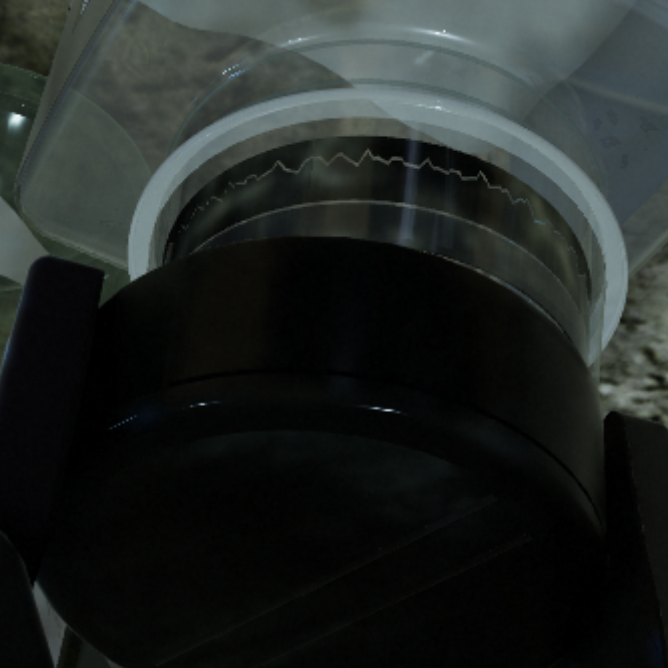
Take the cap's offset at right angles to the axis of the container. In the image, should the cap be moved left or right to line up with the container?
Right
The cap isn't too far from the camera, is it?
No, it isn't.
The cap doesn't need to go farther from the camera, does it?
Yes, it does.
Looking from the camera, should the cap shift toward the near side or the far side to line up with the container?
Far side
